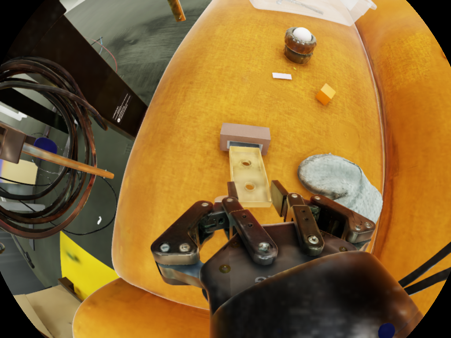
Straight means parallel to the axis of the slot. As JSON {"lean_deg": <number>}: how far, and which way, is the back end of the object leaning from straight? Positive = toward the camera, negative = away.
{"lean_deg": 4}

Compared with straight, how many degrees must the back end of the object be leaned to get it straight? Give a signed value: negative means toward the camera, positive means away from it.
+4°

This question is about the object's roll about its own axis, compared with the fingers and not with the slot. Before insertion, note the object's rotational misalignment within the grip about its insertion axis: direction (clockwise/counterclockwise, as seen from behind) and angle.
Clockwise, 4°

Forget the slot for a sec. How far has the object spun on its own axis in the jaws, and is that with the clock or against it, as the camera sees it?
4 degrees with the clock

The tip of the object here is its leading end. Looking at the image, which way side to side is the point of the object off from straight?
Left

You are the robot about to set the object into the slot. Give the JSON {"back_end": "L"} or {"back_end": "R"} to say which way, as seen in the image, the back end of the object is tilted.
{"back_end": "R"}
